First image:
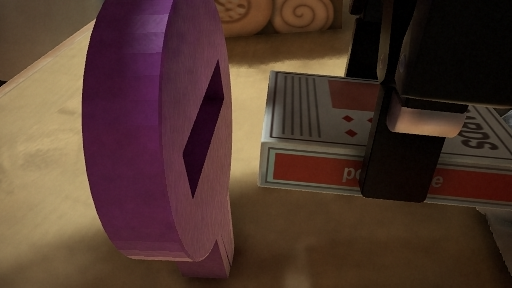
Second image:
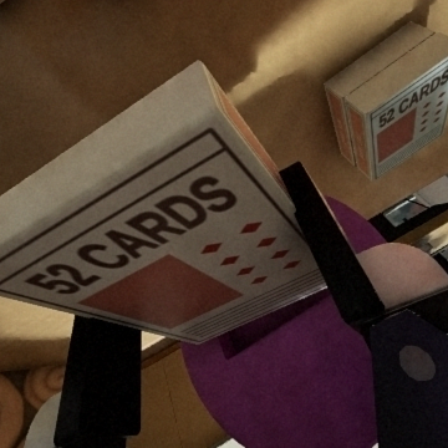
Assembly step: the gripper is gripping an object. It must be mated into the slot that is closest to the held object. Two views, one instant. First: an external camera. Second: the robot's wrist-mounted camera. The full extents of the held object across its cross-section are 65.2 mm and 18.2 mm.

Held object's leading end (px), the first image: (264, 120)
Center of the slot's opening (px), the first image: (207, 121)
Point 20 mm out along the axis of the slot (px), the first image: (256, 120)
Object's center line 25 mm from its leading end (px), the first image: (328, 126)
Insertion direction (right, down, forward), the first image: [-0.99, 0.00, 0.14]
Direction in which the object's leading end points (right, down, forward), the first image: [-1.00, -0.09, 0.03]
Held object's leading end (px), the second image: (261, 289)
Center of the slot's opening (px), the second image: (277, 296)
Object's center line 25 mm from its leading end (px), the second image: (230, 270)
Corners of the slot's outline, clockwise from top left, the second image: (209, 312), (325, 236), (356, 278), (226, 361)
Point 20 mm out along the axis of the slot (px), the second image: (263, 290)
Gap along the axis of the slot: 23.1 mm
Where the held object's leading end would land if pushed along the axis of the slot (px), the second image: (278, 297)
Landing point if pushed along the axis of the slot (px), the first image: (206, 121)
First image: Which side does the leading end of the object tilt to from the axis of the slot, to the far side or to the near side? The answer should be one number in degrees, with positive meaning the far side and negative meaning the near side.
-6
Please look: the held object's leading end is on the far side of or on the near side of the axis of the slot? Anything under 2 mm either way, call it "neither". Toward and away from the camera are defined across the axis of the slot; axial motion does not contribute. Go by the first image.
neither
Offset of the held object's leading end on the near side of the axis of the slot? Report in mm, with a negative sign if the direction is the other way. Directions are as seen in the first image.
0.2
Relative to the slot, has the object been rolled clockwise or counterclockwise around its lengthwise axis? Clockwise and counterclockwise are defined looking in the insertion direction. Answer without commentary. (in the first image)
Clockwise
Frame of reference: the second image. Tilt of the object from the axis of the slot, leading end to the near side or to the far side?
Near side
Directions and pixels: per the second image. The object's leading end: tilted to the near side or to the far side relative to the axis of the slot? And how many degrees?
7 deg to the near side
